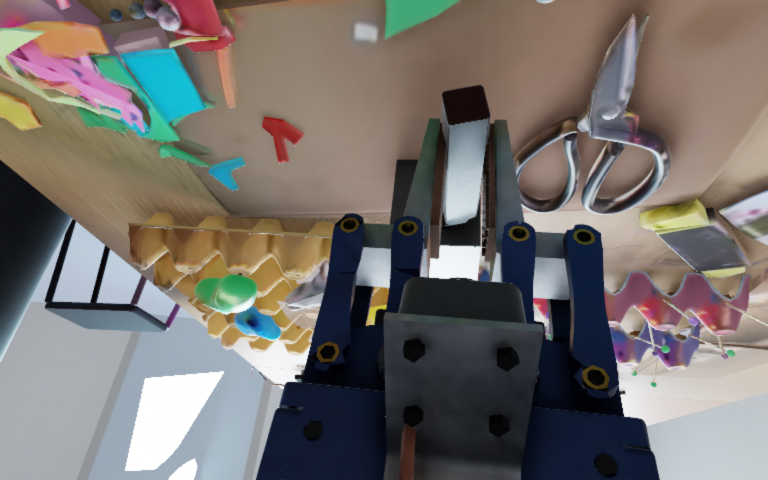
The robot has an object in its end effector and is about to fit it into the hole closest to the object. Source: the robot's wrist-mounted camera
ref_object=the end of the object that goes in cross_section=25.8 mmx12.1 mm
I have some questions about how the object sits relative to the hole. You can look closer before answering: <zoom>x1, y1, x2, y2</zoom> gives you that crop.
<zoom>360, 50, 550, 240</zoom>
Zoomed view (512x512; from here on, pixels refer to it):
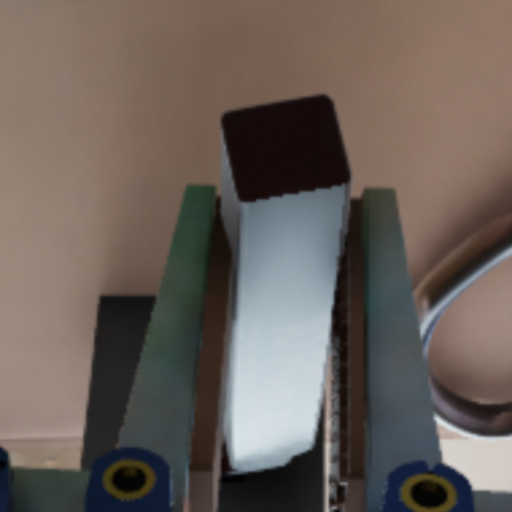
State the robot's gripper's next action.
Swing the object's tail end 17° further from the camera, pivoting on its leading end. Turn it 13° clockwise, as seen from its tail end. Move the object 15.3 mm to the left and 1.5 mm further from the camera. Then guide it straight in.
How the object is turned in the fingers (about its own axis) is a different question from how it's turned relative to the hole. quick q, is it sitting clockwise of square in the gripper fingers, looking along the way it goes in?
no
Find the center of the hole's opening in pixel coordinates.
[182, 452]
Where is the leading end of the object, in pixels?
[250, 447]
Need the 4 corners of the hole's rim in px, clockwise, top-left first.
[120, 422], [248, 424], [246, 483], [114, 480]
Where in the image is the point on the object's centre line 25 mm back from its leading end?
[252, 412]
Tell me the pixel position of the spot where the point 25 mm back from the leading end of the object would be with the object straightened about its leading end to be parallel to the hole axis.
[250, 381]
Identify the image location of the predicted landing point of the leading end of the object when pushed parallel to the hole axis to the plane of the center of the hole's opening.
[250, 454]
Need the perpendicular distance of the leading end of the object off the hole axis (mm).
15.4
